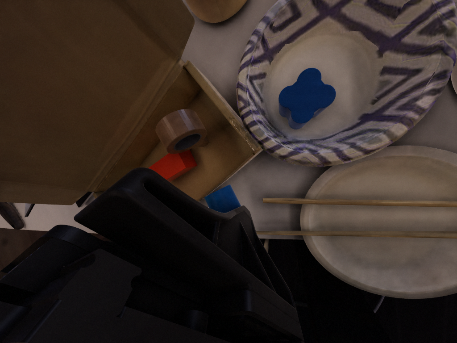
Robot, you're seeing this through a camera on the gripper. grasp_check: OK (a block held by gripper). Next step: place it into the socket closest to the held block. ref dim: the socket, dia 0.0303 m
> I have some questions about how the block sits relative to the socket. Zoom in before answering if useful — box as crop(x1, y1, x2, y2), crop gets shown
crop(130, 130, 250, 250)
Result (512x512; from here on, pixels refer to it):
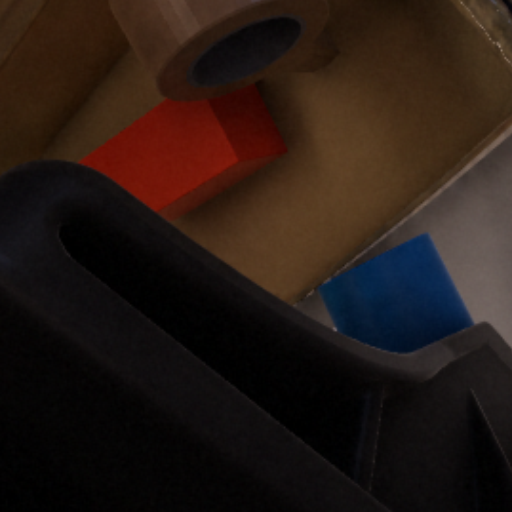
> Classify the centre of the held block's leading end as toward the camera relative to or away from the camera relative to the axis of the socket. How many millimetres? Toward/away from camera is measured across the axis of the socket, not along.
9 mm toward
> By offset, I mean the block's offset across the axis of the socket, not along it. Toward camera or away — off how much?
9 mm toward the camera.
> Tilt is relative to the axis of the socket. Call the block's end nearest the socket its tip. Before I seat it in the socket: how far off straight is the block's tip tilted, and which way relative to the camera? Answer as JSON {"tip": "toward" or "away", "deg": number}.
{"tip": "away", "deg": 3}
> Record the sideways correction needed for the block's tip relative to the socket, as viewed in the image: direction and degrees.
Left, 4°
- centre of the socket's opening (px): (248, 52)
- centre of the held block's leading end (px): (373, 259)
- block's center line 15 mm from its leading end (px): (401, 316)
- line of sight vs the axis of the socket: 69°
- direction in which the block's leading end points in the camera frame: [-0.45, -0.89, 0.10]
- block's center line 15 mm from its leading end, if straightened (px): (405, 313)
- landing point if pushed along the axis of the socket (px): (244, 39)
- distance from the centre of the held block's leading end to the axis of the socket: 9 mm
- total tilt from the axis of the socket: 5°
